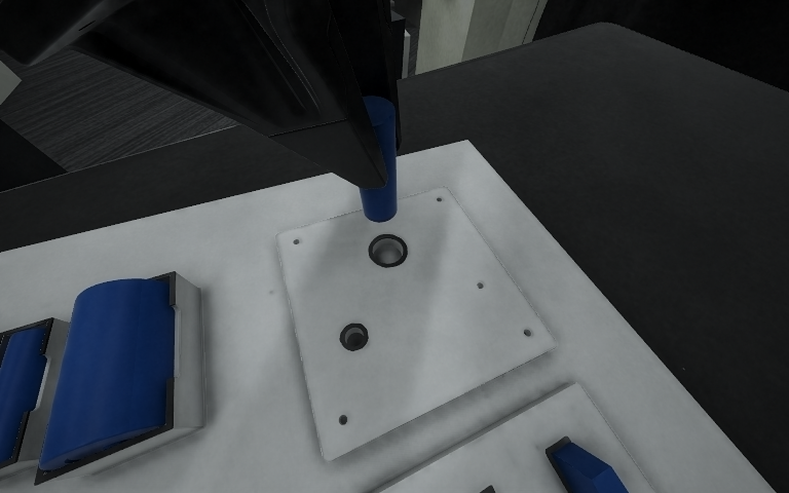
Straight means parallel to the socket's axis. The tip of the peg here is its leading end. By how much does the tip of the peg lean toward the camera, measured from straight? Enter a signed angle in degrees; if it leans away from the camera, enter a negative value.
-2°
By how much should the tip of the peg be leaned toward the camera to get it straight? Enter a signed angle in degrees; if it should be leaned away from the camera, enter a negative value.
2°
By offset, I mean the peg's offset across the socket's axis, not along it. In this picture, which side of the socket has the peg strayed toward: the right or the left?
It has strayed toward the left.
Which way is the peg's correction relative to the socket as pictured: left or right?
Right
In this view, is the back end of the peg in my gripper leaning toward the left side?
Yes
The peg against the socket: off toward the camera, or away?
away
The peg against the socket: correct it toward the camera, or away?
toward the camera
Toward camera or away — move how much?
5.0 mm toward the camera.
